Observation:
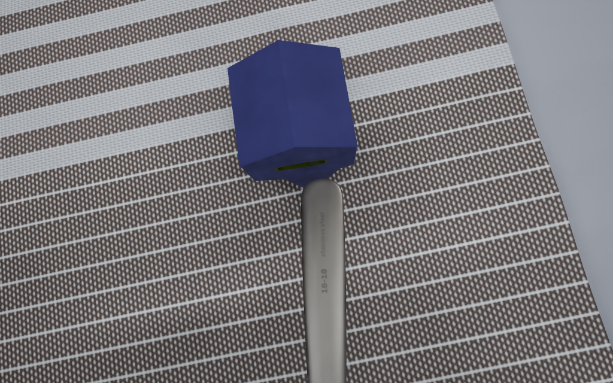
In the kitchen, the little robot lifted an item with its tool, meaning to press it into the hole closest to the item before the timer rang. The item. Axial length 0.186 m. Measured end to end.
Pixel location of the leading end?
[321, 179]
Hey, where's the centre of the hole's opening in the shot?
[301, 165]
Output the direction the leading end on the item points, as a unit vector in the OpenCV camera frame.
[-0.01, -0.90, 0.43]
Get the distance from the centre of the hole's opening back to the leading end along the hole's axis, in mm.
7.2 mm
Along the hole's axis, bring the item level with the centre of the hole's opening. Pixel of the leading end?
[318, 157]
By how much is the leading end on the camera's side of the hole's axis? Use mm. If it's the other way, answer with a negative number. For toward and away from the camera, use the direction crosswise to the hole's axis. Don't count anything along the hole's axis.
6.4
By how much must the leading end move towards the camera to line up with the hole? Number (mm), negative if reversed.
-6.4
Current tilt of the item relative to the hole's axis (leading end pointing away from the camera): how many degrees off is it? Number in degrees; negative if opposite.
14
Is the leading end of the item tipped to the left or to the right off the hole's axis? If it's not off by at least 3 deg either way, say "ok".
Right
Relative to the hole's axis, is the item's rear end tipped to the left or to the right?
Left
